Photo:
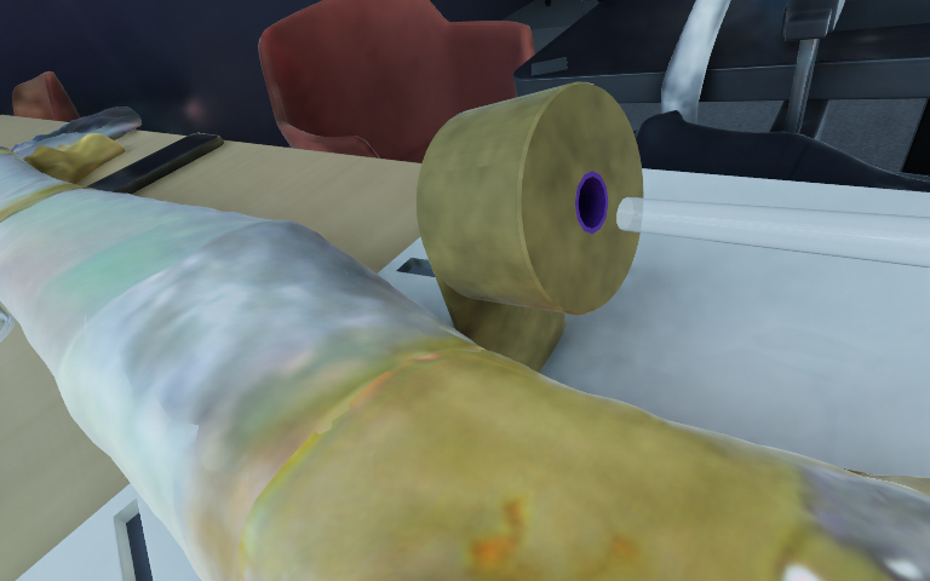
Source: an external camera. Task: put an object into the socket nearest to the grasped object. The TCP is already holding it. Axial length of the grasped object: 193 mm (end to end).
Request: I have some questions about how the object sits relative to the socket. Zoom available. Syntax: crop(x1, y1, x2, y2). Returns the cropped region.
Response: crop(500, 80, 790, 370)
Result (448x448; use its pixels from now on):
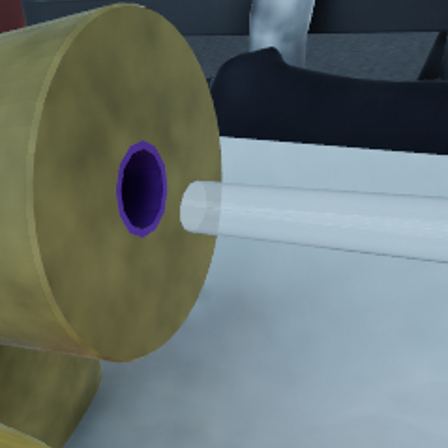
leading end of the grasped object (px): (193, 206)
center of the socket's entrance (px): (142, 189)
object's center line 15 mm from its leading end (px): (328, 219)
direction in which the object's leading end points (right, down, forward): [-0.67, -0.21, 0.71]
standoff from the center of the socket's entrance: 6.1 mm
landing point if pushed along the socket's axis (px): (147, 207)
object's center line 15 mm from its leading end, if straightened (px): (331, 203)
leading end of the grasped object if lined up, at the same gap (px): (189, 187)

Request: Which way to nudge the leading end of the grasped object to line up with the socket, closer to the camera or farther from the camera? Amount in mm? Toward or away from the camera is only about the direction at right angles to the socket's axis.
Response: 1.0 mm closer

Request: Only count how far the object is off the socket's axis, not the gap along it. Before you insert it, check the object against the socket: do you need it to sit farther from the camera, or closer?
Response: Closer

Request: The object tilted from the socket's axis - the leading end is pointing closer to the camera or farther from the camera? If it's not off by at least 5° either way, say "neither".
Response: neither

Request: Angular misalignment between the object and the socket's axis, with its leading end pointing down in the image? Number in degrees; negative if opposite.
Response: -6
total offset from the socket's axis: 2.5 mm
